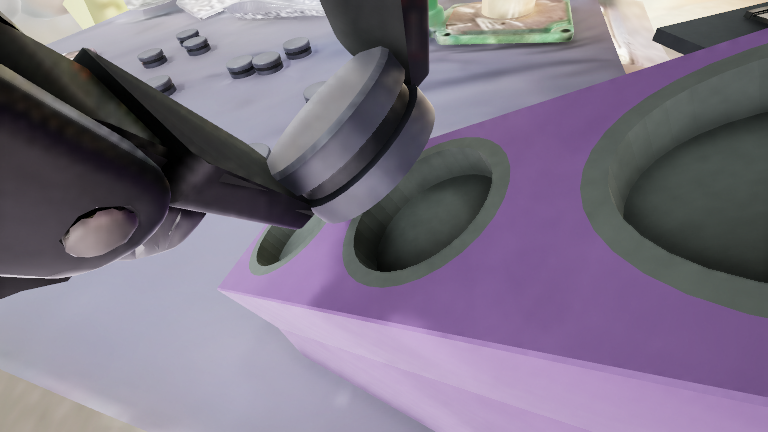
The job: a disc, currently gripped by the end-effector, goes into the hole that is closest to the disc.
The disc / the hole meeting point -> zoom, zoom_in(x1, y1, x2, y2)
zoom_in(250, 20, 590, 360)
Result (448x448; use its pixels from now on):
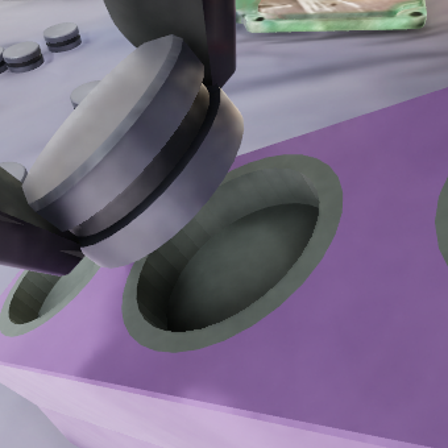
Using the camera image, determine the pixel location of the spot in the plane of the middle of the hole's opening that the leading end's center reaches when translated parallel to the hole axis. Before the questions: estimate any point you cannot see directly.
(210, 242)
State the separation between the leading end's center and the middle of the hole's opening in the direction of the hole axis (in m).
0.0142
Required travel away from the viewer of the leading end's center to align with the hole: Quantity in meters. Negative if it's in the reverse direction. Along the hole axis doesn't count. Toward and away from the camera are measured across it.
-0.0014
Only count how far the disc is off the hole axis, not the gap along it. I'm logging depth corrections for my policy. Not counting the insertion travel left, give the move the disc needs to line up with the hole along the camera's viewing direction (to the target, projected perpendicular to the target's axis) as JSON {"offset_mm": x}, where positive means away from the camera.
{"offset_mm": -1.4}
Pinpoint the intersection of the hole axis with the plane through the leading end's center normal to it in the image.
(170, 185)
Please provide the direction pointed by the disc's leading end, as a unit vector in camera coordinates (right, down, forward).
[0.66, 0.56, 0.50]
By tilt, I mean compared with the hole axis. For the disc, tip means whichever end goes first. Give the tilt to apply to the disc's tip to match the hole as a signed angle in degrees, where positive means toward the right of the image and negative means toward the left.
-5.7°
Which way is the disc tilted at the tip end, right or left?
Right
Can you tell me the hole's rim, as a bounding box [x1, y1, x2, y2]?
[136, 168, 318, 331]
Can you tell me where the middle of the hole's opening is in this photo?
(218, 242)
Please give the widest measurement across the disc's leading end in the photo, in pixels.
207
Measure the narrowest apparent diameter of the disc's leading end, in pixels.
81
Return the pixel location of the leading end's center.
(163, 186)
